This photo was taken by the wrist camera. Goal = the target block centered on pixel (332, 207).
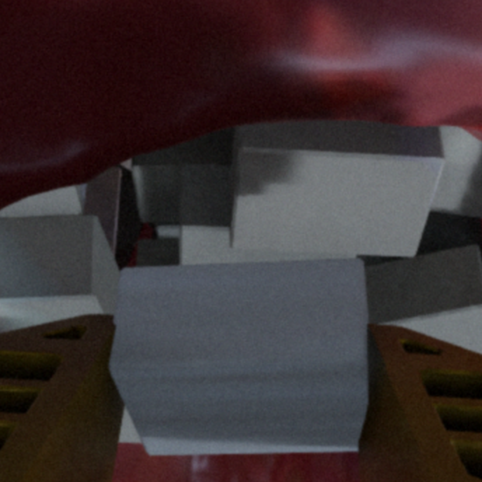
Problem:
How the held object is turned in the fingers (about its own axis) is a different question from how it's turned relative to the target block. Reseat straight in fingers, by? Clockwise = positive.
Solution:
+9°
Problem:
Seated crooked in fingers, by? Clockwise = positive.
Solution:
-9°
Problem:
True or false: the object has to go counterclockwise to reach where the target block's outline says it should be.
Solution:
False.
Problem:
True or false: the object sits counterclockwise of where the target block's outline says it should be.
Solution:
True.
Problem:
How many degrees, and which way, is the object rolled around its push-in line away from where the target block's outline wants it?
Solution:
12° counterclockwise.
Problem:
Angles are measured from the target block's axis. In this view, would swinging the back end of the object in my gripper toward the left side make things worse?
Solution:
Yes
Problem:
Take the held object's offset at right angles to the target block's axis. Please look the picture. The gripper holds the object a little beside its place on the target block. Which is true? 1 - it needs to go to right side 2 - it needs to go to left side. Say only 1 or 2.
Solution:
1
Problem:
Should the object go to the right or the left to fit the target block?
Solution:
It should go to the right.
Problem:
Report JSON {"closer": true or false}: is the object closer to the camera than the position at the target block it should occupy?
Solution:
{"closer": true}
